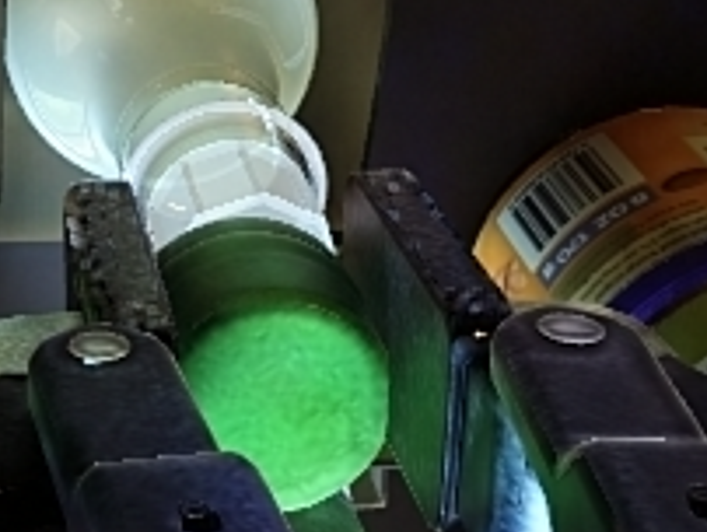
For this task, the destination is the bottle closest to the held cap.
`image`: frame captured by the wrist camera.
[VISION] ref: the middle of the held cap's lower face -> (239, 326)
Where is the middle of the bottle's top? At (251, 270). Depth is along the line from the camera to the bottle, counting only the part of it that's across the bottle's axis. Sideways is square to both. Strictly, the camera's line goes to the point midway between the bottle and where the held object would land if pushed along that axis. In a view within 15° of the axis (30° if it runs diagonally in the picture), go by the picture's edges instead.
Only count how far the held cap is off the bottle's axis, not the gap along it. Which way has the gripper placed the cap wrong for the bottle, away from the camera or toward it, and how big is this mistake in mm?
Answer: Toward the camera, 2.6 mm.

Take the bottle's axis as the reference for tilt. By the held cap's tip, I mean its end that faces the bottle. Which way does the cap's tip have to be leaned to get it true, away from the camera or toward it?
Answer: Toward

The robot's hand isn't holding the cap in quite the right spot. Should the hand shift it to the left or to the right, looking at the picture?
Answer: It should shift it to the right.
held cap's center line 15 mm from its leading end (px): (266, 395)
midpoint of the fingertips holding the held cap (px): (239, 257)
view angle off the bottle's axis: 34 degrees

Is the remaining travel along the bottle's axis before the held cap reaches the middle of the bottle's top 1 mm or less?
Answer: no
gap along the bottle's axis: 0.0130 m
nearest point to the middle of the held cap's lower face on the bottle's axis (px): (276, 334)
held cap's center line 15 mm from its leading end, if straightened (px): (270, 410)
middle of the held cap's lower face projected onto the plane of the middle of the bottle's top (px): (217, 262)
